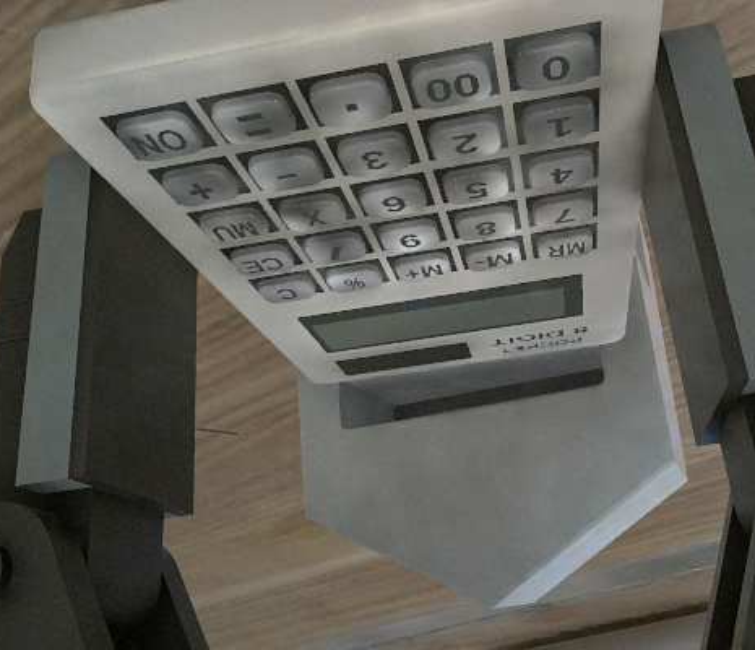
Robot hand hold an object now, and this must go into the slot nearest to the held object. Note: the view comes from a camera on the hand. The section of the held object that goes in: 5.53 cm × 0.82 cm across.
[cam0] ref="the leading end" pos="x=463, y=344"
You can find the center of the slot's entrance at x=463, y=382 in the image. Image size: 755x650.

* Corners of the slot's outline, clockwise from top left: x=337, y=381, x=596, y=329, x=605, y=384, x=341, y=431
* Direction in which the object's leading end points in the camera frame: [0.17, 0.35, 0.92]
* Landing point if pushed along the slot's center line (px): x=507, y=379
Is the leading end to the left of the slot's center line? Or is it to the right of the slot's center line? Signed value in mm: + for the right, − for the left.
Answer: 9.6
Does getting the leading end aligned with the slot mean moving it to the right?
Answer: No
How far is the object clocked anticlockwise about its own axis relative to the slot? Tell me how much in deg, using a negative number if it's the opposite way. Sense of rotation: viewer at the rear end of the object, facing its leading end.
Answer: 0.3
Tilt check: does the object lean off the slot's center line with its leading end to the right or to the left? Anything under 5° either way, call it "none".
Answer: Left
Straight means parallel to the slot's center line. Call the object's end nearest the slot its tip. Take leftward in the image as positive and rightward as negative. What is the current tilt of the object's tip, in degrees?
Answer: 10.0°
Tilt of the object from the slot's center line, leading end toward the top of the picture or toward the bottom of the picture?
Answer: Down
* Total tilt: 10.8°
